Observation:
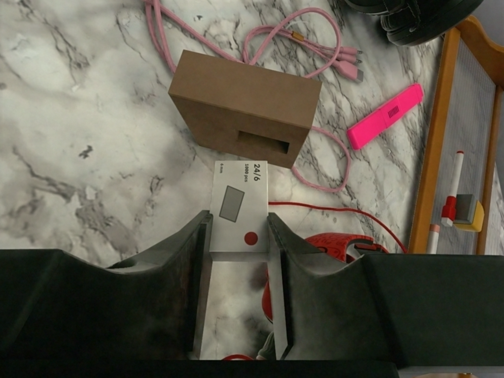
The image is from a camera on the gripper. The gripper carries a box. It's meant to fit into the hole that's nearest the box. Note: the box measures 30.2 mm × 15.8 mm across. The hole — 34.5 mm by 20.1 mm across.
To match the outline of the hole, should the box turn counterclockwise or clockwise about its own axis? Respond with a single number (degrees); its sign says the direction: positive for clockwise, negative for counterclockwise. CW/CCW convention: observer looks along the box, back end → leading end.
2.5
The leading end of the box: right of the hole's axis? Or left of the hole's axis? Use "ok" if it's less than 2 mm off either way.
Left
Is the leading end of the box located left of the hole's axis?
Yes
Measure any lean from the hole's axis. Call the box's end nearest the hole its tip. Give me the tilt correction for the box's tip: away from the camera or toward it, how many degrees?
Toward the camera, 22.6°
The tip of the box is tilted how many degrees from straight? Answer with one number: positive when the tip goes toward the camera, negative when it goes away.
-22.6°
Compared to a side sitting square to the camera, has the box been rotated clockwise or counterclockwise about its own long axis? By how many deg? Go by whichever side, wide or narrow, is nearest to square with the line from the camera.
Counterclockwise, 3.6°
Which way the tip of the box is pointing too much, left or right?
It points too much to the left.
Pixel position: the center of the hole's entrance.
[261, 142]
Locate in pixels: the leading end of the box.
[241, 168]
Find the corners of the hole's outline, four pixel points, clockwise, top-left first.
[233, 129], [290, 143], [286, 154], [236, 141]
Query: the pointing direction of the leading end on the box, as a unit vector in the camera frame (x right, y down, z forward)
[0.01, -0.85, 0.53]
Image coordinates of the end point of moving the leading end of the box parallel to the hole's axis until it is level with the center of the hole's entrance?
[250, 138]
